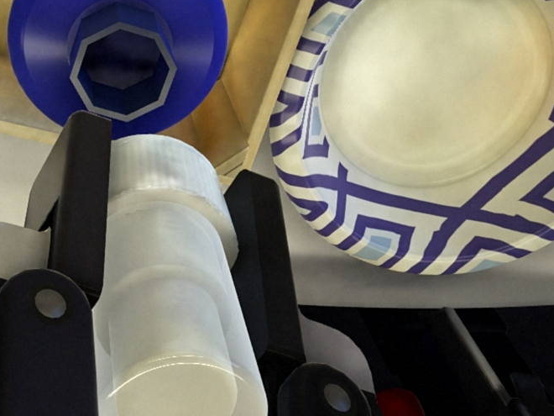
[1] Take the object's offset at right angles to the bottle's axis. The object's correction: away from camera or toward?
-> Toward the camera.

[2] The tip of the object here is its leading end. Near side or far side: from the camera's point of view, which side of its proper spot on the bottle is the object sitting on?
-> Far side
